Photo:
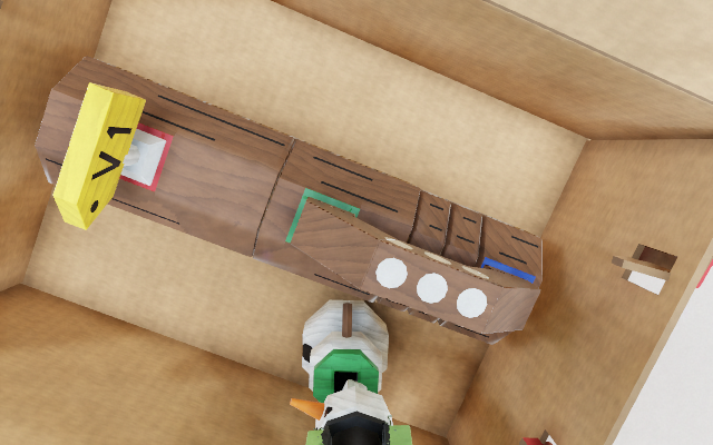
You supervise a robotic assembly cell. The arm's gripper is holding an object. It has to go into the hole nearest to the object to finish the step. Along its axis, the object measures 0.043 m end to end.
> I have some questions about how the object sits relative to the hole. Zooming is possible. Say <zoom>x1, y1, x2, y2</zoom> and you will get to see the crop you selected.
<zoom>260, 325, 380, 445</zoom>
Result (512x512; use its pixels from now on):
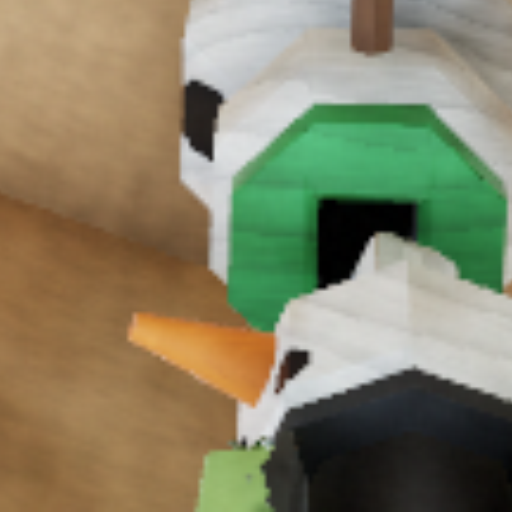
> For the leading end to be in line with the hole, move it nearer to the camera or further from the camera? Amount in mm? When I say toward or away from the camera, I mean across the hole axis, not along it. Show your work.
Leading end at (395, 264), hole at (367, 253)
Gap along the axis ≈ 3.6 mm
Pushed straight in, it lands at (394, 244)
Its miss has a component of 8.3 px nearer to the camera
Scale that way ≈ 10.37 px/mm
Offset = 8.3 / 10.37 = 0.8 mm
=> Further, 0.8 mm
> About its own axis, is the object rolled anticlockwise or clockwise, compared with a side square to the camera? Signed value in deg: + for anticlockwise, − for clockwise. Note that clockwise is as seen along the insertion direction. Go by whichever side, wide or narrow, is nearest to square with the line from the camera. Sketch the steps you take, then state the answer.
Across its leading end, its midline runs from (361, 251) to (430, 276)
Square to the camera, that would run from (358, 266) to (433, 262)
So it's rolled about 26° clockwise
=> -26
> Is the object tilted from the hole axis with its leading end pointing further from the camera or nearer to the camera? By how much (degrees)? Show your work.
If it were straight, the object would be seen about 28° from end-on
It's seen about 37° from end-on
Its back end leans 37 - 28 = 9° further from the camera, so its leading end points nearer to the camera
=> Nearer, 9°
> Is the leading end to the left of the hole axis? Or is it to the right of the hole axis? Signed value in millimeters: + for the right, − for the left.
2.5
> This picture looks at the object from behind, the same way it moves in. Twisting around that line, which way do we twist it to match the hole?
Counterclockwise.
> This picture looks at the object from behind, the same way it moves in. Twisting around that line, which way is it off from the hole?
Clockwise.
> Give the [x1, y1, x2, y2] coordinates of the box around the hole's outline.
[308, 199, 426, 308]
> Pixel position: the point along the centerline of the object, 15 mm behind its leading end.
(401, 380)
